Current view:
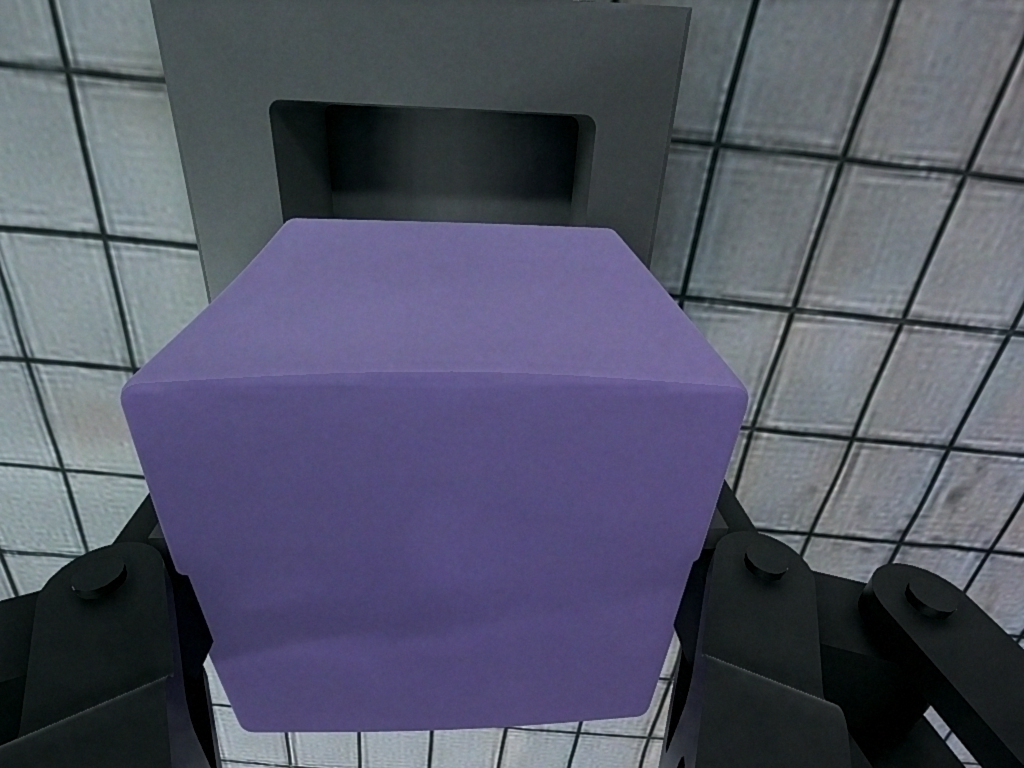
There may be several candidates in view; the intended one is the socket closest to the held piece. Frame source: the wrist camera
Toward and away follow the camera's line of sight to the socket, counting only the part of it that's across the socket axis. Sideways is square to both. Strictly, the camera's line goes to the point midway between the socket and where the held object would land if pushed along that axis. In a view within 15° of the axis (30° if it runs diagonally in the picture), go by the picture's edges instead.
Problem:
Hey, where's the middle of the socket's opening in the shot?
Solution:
(434, 267)
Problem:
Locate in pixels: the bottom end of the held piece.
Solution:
(455, 362)
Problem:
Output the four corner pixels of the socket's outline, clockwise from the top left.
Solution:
(267, 96), (597, 115), (566, 402), (303, 388)
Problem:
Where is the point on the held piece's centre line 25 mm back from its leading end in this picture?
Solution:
(454, 422)
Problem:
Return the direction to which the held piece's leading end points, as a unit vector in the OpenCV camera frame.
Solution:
[-0.08, -0.53, 0.85]
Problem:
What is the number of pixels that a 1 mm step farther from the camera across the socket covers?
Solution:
4.0
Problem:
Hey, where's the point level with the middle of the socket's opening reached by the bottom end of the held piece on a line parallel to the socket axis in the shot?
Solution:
(459, 347)
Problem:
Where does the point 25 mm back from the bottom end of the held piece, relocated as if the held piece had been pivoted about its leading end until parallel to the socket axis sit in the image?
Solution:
(442, 411)
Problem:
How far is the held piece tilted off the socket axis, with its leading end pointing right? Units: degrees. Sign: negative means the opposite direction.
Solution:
-7
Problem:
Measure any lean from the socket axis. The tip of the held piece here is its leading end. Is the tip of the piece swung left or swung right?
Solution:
It's swung left.
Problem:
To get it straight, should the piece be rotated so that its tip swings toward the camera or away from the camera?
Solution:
Away from the camera
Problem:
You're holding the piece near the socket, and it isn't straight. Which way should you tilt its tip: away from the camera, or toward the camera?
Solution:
away
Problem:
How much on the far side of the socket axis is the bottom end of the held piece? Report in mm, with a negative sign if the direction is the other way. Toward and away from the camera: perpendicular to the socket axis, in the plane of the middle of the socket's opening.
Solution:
17.5
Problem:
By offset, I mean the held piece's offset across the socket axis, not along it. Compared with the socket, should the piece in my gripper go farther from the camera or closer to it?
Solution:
It should go closer to the camera.
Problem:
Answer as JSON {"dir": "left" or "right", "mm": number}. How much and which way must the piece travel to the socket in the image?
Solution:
{"dir": "left", "mm": 12.9}
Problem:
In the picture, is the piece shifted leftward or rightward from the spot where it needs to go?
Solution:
It's shifted rightward.
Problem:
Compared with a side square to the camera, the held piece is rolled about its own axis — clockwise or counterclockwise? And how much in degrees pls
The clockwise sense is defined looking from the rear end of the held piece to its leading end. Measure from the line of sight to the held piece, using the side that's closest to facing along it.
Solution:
1° counterclockwise
